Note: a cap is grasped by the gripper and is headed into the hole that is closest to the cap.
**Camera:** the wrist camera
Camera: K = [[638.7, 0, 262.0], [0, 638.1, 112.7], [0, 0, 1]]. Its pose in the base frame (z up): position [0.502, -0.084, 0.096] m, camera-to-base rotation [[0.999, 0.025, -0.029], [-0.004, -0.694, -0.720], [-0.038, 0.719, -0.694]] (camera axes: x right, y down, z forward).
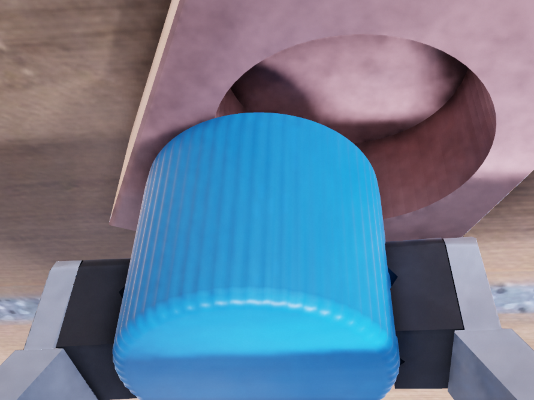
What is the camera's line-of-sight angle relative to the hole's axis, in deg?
49
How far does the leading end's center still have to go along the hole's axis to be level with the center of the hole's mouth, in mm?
1.9 mm
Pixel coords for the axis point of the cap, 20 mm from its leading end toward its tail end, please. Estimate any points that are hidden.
[258, 294]
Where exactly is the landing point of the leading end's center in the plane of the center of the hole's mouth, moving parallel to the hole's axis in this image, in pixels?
[262, 189]
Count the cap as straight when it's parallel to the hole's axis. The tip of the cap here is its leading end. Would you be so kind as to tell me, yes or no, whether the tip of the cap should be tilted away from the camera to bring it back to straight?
No
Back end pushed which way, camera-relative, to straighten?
Away from the camera.
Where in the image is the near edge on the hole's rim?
[358, 34]
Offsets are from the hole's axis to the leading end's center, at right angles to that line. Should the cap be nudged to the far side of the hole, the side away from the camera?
No
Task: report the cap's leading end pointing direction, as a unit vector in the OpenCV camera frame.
[0.03, -0.67, 0.74]
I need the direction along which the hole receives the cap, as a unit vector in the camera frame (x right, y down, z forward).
[0.04, -0.72, 0.69]
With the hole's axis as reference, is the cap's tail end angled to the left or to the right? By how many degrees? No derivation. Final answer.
1 degree right
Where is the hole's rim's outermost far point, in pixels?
[345, 222]
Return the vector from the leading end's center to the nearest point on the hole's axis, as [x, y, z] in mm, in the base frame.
[14.9, 13.5, 0.0]
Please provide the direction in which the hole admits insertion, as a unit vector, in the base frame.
[0.00, 0.00, -1.00]
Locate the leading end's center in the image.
[262, 197]
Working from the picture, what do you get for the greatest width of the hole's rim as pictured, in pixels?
284
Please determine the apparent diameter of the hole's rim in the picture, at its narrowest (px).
186
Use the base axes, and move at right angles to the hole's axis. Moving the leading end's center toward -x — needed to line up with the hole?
no
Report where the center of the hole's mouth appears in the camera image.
[351, 142]
